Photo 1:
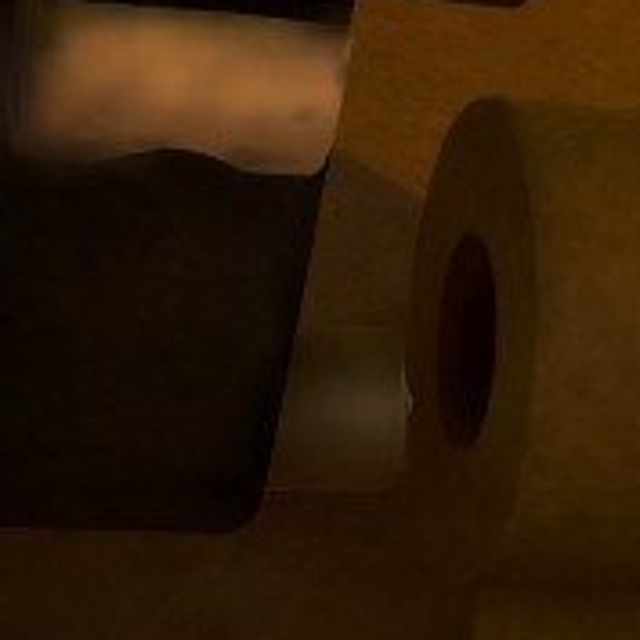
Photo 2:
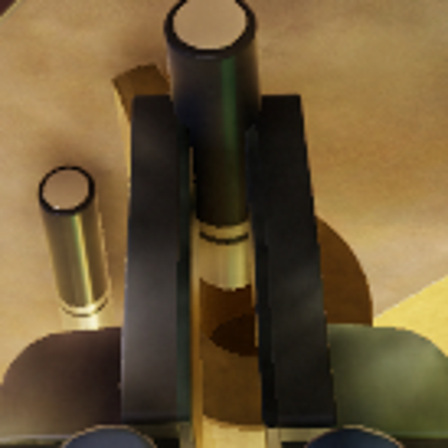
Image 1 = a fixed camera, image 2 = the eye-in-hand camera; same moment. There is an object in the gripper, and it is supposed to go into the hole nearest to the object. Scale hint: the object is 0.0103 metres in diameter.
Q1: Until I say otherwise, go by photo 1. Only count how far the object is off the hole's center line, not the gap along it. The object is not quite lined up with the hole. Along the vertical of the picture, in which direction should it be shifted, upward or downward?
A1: Upward
